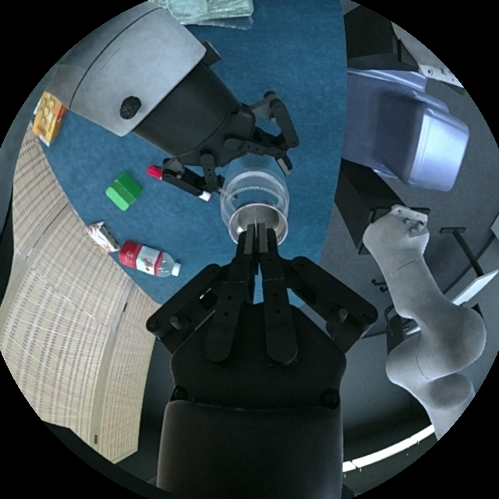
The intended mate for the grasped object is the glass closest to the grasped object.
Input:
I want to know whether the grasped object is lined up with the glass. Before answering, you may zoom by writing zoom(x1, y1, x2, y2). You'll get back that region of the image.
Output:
zoom(180, 130, 310, 260)
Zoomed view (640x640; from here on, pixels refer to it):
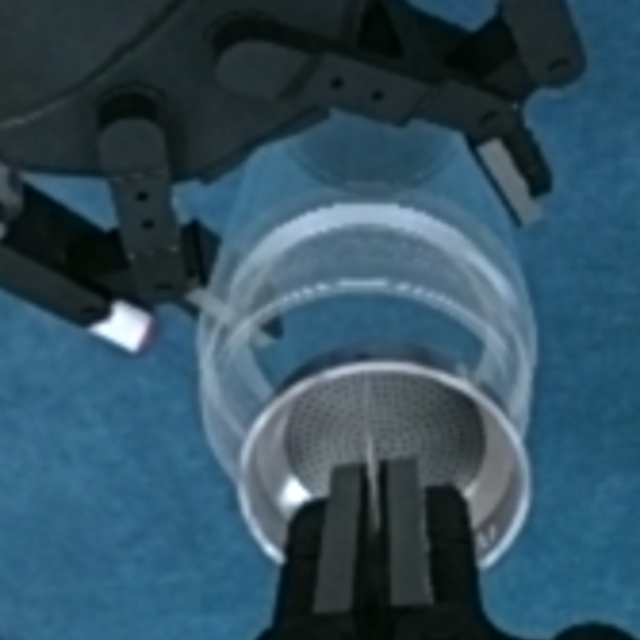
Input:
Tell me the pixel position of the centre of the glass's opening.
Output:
(364, 421)
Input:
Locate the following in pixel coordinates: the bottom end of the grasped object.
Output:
(384, 445)
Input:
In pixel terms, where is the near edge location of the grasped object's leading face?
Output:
(387, 344)
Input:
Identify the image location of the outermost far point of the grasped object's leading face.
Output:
(382, 532)
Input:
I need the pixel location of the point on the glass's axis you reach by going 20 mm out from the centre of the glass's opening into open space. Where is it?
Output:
(362, 494)
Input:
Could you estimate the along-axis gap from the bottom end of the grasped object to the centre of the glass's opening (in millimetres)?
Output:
4.1 mm
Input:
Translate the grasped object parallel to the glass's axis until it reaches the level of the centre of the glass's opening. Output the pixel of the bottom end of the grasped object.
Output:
(385, 431)
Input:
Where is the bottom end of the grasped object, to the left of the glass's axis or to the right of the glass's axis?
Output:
right
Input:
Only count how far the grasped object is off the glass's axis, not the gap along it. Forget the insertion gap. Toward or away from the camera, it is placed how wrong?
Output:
Too far away from the camera
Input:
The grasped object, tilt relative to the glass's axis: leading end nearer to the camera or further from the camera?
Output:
further
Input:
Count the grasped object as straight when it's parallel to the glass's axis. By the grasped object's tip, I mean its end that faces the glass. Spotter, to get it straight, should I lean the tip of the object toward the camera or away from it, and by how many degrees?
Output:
Toward the camera, 6°
